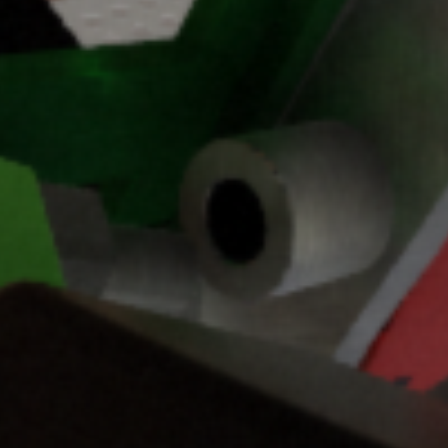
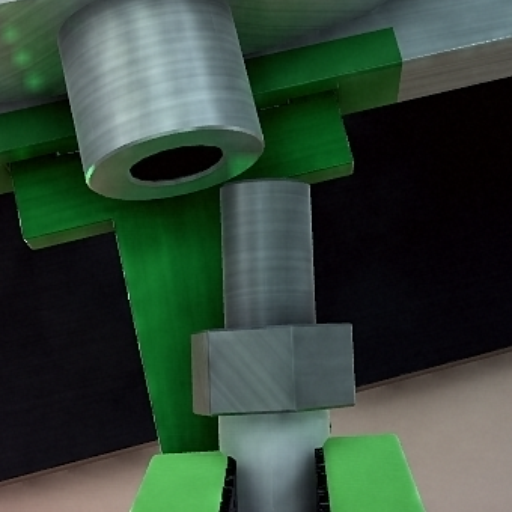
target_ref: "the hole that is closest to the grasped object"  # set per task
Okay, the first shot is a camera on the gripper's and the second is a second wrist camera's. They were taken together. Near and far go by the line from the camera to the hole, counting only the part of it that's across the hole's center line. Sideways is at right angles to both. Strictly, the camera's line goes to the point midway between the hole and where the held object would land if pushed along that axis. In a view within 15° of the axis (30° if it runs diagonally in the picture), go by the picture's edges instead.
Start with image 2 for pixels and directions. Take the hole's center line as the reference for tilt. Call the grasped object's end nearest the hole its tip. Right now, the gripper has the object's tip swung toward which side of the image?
Right

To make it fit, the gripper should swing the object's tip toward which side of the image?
Left

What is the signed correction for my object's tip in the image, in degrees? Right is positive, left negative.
-11°

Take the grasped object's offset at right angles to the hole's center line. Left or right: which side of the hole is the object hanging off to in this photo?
right

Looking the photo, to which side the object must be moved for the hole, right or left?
Left

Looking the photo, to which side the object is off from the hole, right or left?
Right

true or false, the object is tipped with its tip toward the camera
true

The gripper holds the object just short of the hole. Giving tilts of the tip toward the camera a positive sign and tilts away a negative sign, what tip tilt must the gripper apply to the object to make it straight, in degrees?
-10°

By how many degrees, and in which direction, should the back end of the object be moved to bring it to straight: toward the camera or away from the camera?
10°, toward the camera
